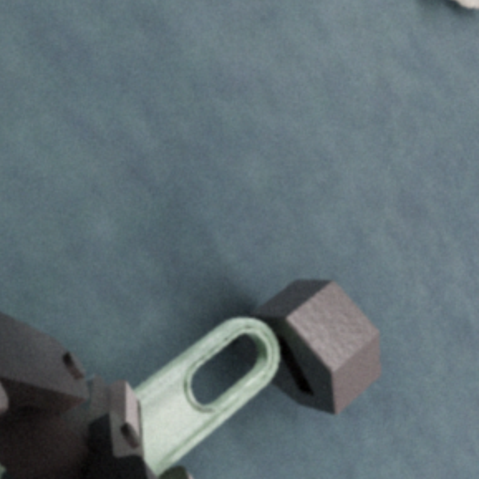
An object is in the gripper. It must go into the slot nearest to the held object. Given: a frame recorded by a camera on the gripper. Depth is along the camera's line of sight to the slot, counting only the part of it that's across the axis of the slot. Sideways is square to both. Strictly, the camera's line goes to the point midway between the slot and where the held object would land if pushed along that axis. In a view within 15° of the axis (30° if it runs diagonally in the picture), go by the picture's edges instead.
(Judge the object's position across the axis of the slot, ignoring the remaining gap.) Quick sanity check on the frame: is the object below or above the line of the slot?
Above
